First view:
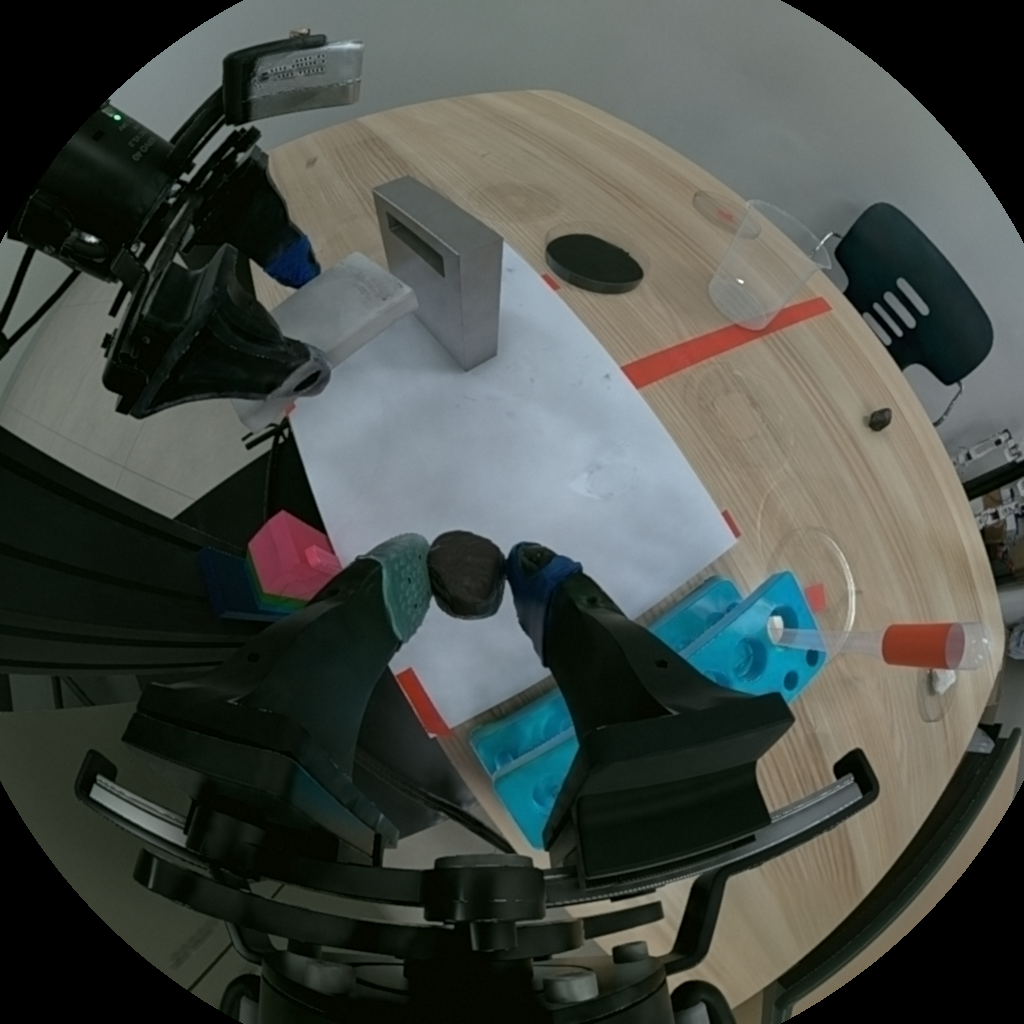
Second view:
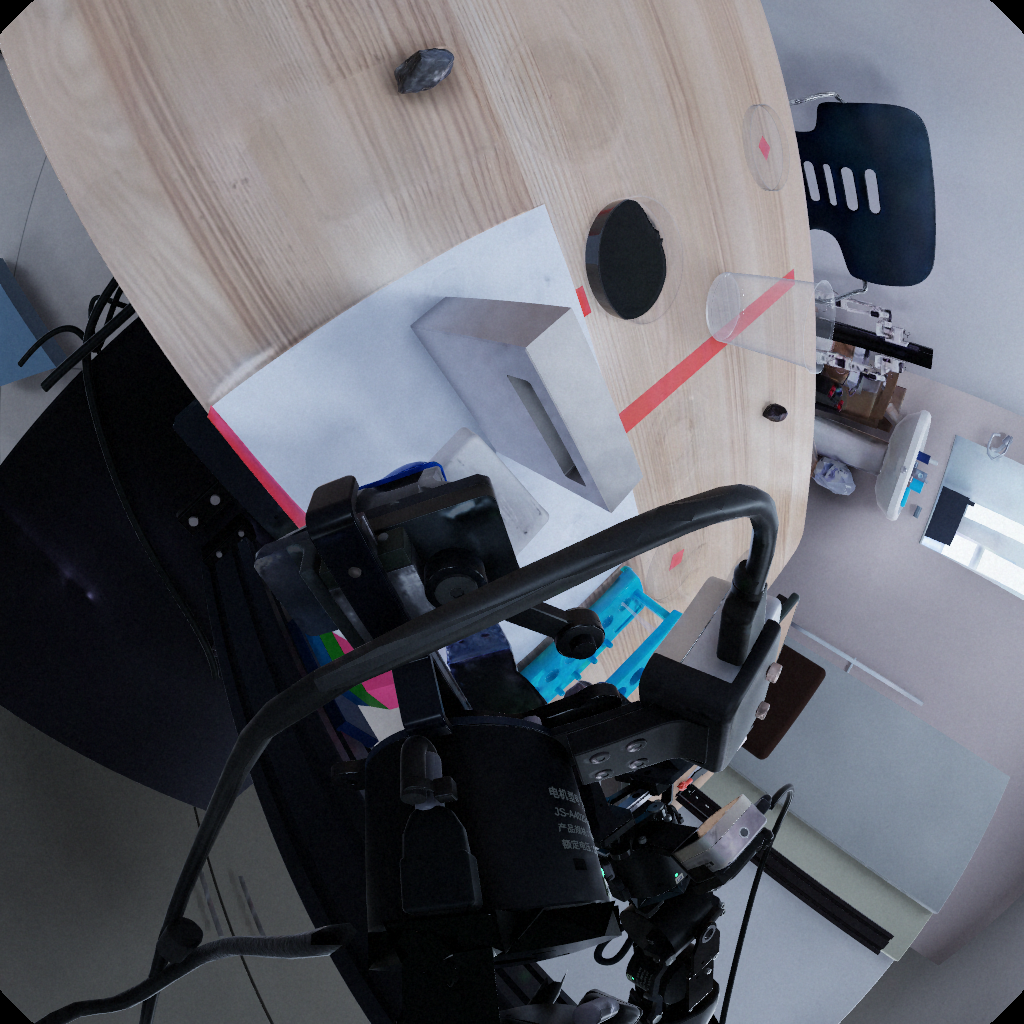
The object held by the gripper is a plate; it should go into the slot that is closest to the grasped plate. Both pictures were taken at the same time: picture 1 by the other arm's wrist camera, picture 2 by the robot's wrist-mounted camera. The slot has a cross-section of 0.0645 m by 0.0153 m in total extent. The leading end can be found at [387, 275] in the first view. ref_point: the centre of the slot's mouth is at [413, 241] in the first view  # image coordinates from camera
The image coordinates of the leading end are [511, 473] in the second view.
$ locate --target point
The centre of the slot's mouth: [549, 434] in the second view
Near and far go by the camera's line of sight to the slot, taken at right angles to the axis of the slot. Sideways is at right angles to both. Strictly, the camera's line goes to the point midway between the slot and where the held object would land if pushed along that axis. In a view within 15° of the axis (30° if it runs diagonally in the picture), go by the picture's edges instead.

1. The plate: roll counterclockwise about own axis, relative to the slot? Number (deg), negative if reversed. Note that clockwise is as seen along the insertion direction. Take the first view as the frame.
4
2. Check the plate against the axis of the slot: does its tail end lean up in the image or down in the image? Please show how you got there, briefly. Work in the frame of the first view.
Leading end at [387, 275]
50 mm back along its center line: [308, 329]
If it were straight, that would be at [303, 321]
The difference has a component of 9.3 px down in the image
At about 1.83 px/mm, that's 9.3 / 1.83 = 5.1 mm
Its tail end leans asin(5.1 / 50) = 6° that way, so its leading end points up in the image
Answer: down
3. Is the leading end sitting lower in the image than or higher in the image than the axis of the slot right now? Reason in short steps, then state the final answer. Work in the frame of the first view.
Leading end at [387, 275], slot at [413, 241]
Gap along the axis ≈ 21.1 mm
Pushed straight in, it lands at [421, 259]
Its miss has a component of 19.4 px down in the image
Scale that way ≈ 1.71 px/mm
Offset = 19.4 / 1.71 = 11.3 mm
Answer: lower
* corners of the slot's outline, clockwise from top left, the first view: [385, 210], [443, 256], [445, 279], [389, 230]
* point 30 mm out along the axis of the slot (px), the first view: [363, 264]
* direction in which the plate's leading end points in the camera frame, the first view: [0.74, -0.65, 0.17]
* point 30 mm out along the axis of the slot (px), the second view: [501, 483]
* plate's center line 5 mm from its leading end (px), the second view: [503, 481]
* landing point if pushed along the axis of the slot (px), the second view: [543, 440]
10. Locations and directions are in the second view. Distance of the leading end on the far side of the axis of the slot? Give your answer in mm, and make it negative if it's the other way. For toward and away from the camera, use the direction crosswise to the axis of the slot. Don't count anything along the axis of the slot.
11.4
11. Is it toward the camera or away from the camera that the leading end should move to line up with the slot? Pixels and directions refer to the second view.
toward
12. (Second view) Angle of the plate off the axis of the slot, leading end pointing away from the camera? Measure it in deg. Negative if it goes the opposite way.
-6
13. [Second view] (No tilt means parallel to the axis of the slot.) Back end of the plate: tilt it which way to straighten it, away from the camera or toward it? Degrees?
Toward the camera, 6°
